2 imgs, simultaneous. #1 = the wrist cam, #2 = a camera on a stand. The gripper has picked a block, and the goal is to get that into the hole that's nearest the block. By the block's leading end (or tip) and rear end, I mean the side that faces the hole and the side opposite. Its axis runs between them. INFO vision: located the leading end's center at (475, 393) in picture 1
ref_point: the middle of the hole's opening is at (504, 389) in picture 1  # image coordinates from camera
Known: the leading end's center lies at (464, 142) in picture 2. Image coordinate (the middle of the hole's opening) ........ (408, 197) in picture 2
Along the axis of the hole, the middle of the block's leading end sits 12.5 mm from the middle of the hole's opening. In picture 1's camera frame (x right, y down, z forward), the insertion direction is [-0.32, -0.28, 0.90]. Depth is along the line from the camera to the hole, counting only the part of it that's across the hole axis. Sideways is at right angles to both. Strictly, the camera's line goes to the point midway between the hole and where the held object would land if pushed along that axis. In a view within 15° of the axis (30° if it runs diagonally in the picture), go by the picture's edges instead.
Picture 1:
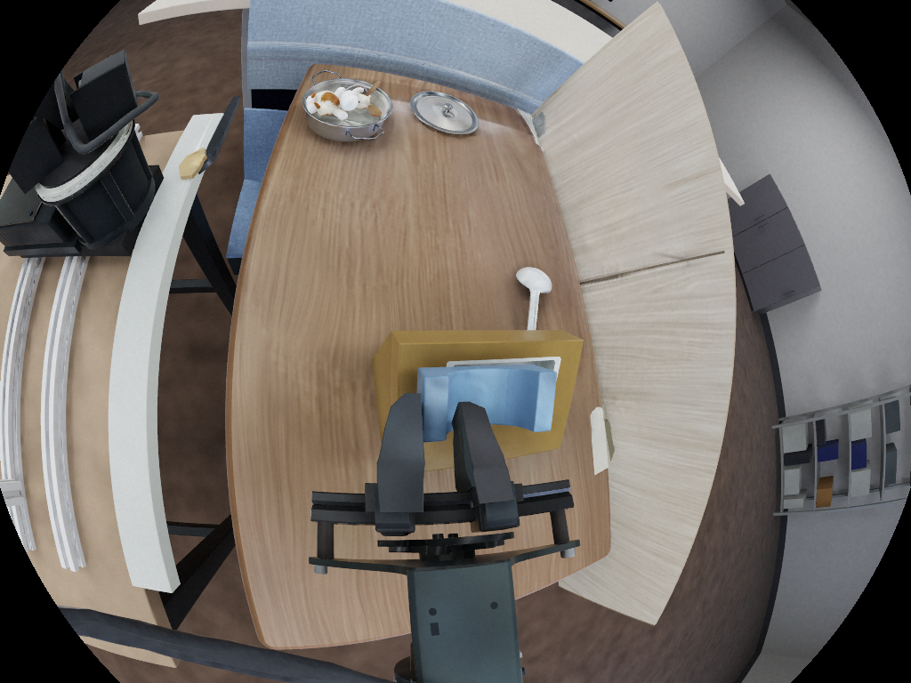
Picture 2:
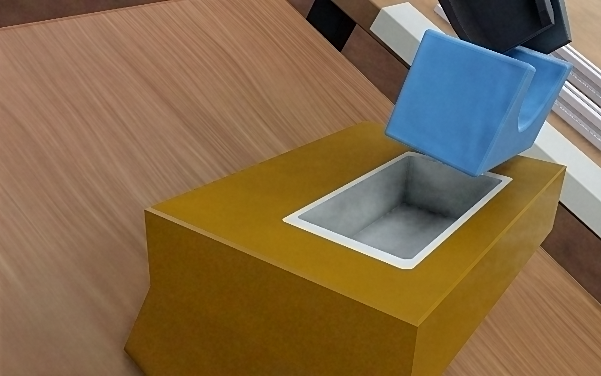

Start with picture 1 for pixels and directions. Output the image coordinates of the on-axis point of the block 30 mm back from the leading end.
(493, 409)
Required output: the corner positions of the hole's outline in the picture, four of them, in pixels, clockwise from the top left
(451, 365), (555, 359), (546, 409), (447, 421)
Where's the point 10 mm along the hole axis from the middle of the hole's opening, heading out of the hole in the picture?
(512, 397)
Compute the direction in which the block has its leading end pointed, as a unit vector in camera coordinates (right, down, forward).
[-0.21, -0.09, 0.97]
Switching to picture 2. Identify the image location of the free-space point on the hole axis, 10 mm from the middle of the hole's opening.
(412, 165)
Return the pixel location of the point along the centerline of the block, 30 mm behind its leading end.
(502, 49)
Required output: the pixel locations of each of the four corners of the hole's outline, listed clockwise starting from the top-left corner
(293, 218), (408, 155), (504, 179), (409, 261)
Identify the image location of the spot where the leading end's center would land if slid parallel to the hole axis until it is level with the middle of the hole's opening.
(458, 179)
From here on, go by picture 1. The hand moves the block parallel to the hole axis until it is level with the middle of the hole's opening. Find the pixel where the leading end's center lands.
(467, 383)
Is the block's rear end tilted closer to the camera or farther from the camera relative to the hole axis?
closer
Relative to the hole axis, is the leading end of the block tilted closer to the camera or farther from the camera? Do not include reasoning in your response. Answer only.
farther
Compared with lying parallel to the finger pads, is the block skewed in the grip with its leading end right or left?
left
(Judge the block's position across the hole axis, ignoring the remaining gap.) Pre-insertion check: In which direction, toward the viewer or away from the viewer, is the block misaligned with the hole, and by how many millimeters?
Toward the viewer, 21.3 mm
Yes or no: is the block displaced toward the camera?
Yes
